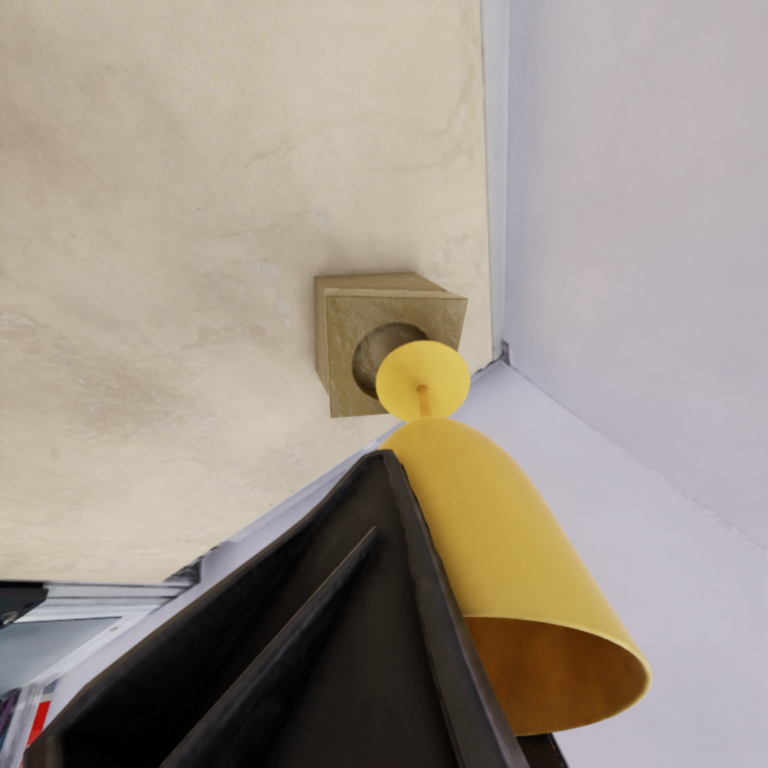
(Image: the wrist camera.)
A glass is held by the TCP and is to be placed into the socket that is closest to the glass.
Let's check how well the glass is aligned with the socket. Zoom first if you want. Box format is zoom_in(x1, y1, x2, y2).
zoom_in(230, 220, 700, 690)
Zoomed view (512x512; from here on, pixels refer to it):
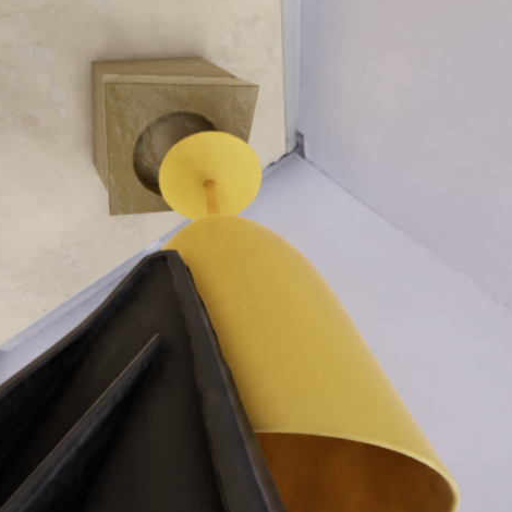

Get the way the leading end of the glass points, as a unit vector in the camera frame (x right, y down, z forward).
[0.06, -0.48, 0.88]

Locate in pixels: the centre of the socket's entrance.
(179, 157)

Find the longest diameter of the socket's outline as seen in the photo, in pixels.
93

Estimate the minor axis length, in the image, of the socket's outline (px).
82

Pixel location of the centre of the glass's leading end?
(209, 179)

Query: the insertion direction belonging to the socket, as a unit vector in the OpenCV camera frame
[-0.21, -0.46, 0.86]

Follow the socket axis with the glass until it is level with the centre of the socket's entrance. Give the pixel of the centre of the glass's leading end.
(194, 158)

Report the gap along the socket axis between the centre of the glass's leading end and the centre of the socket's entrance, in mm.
38.6

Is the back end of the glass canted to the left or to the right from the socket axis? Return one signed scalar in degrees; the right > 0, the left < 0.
-15.6

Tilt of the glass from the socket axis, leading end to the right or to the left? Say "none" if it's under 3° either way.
right

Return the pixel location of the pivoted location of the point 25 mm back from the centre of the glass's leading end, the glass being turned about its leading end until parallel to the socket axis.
(221, 196)

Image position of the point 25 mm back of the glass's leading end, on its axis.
(211, 196)
